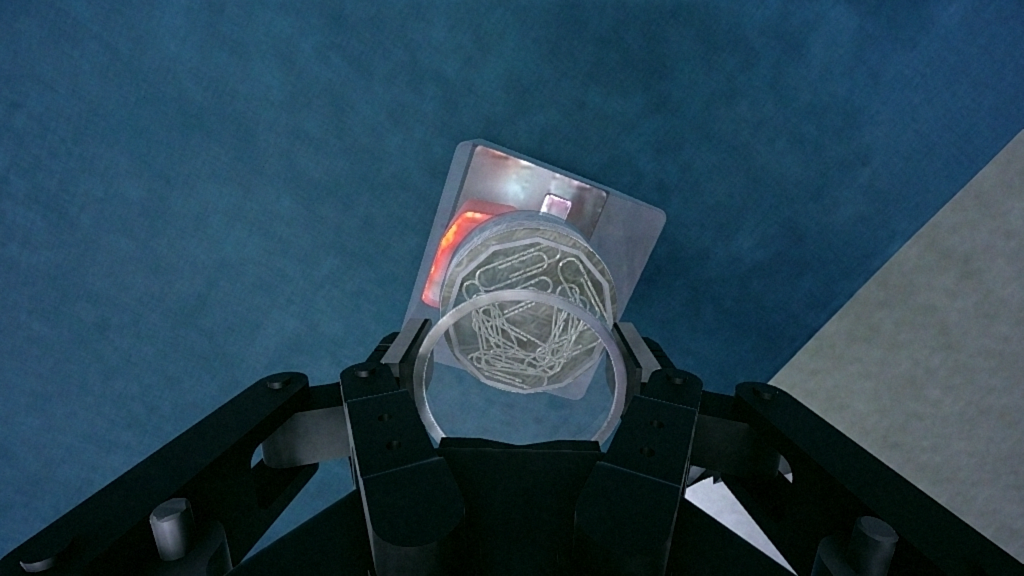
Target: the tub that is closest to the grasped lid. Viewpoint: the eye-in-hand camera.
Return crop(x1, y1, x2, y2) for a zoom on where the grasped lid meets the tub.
crop(260, 140, 650, 530)
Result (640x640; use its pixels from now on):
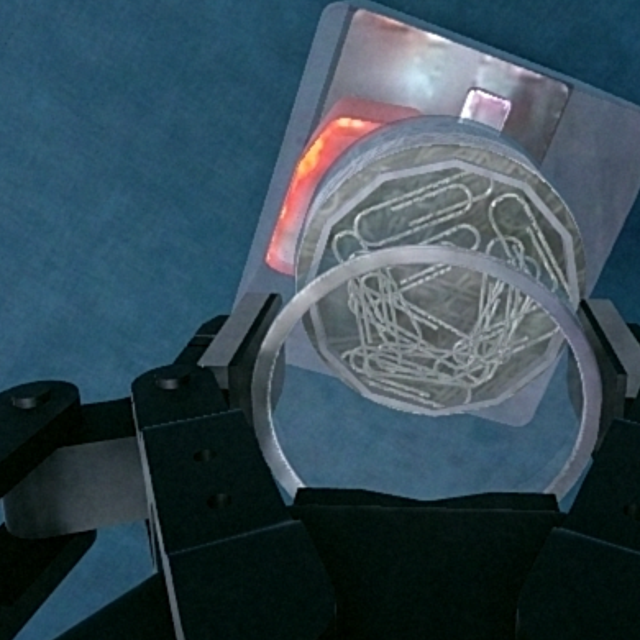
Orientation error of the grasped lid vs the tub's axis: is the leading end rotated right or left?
right
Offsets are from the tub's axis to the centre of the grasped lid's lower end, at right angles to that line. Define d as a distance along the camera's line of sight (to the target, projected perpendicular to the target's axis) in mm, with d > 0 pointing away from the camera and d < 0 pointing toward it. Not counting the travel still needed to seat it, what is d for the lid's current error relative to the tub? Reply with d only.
12
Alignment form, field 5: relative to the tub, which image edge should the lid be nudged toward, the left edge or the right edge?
Right edge
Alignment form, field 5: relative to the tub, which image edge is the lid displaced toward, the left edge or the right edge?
Left edge
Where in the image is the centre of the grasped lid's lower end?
(426, 377)
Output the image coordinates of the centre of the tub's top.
(443, 296)
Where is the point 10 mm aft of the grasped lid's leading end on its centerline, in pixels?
(425, 406)
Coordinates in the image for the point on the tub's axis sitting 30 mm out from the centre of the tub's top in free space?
(458, 370)
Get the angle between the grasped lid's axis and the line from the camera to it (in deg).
29°
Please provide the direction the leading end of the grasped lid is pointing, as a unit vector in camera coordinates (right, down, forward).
[0.02, -0.33, 0.95]
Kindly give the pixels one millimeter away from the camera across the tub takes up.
4.7
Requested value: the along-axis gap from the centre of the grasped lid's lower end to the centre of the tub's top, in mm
10 mm
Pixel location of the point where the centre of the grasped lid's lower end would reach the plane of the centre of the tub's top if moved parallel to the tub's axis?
(423, 352)
